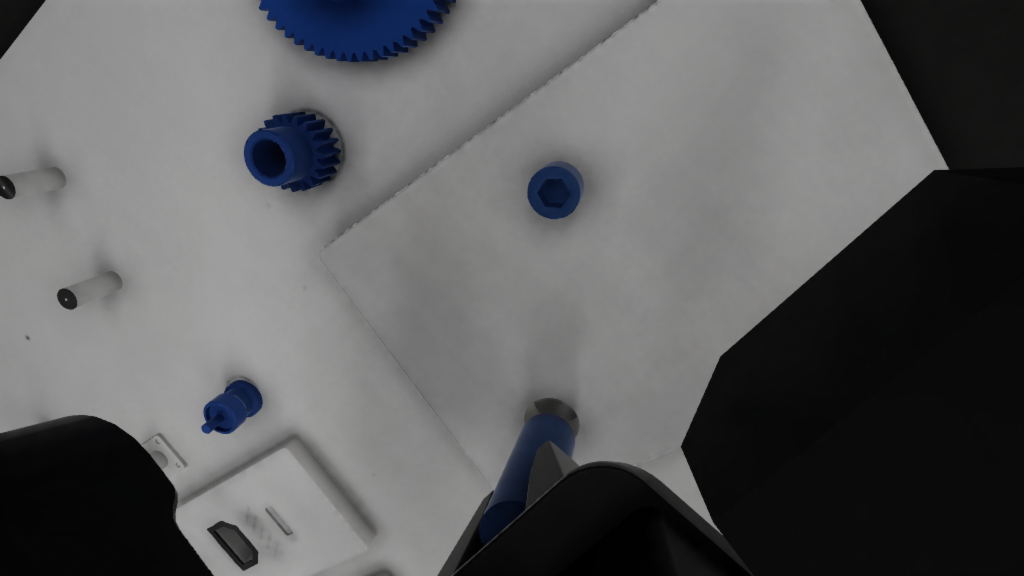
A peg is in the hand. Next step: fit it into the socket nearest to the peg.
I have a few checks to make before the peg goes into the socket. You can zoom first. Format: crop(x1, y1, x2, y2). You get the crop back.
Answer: crop(400, 306, 670, 576)
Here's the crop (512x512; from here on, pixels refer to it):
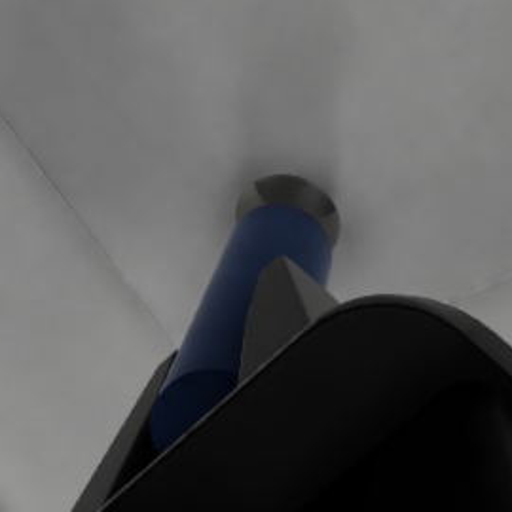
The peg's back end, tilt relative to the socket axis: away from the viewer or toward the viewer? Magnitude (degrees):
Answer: Toward, 10°
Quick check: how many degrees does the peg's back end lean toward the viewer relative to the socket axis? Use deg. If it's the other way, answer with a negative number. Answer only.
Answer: 10
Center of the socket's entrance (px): (287, 221)
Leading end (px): (280, 251)
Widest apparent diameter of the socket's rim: 106 px
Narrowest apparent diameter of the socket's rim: 88 px
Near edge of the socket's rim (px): (300, 178)
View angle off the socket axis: 34°
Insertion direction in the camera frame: [0.23, -0.34, 0.91]
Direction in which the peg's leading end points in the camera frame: [0.20, -0.17, 0.96]
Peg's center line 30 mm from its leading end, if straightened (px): (240, 383)
